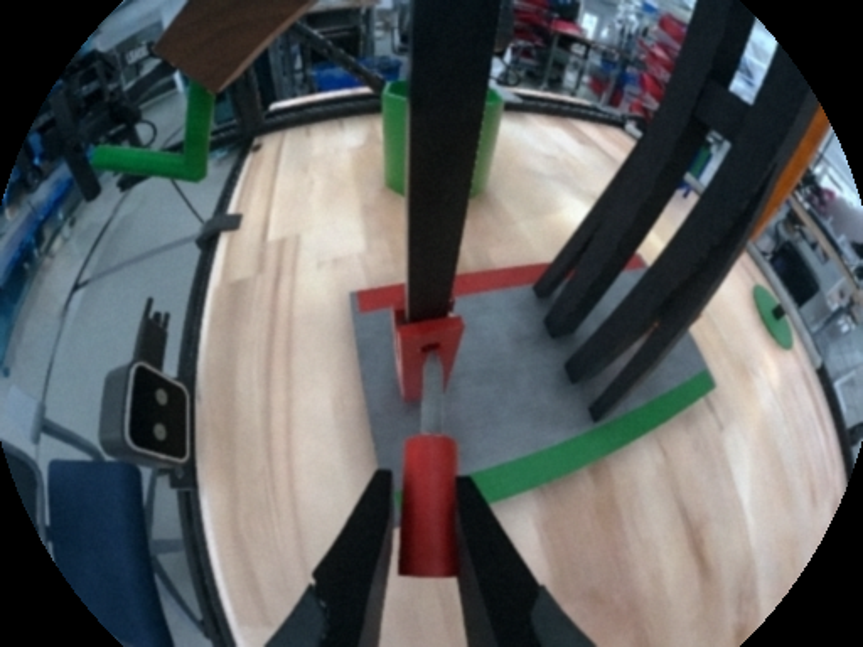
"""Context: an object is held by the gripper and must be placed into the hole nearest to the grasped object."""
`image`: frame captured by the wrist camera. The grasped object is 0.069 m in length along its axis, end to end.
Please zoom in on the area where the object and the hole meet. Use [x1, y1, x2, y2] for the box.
[360, 290, 530, 460]
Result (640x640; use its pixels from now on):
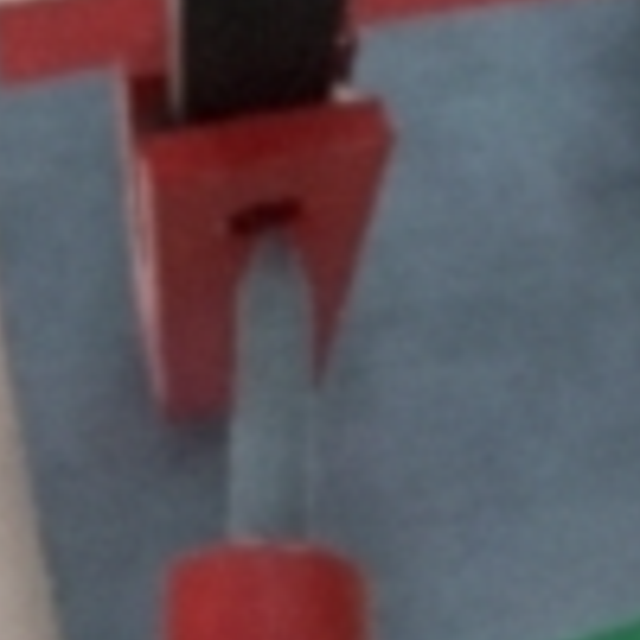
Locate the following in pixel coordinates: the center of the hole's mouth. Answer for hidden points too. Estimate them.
(267, 224)
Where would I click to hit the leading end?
(276, 236)
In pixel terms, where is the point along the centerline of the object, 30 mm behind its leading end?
(269, 545)
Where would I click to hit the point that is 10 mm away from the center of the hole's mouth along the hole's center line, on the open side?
(294, 319)
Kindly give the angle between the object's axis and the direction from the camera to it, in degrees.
50°
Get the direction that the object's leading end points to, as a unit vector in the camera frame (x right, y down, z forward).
[0.02, -0.70, 0.71]
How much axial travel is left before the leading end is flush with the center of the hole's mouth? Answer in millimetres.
3.9 mm
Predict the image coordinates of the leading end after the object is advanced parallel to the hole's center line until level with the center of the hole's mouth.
(265, 198)
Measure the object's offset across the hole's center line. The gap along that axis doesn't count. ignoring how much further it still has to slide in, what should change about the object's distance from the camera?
make it farther
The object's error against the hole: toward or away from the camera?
Toward
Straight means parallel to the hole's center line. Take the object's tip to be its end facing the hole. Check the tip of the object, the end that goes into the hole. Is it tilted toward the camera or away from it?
Away from it
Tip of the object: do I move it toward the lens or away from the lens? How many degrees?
Toward the lens, 16°
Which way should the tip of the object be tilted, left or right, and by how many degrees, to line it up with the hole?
Left, 13 degrees
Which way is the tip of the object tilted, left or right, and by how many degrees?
Right, 13 degrees
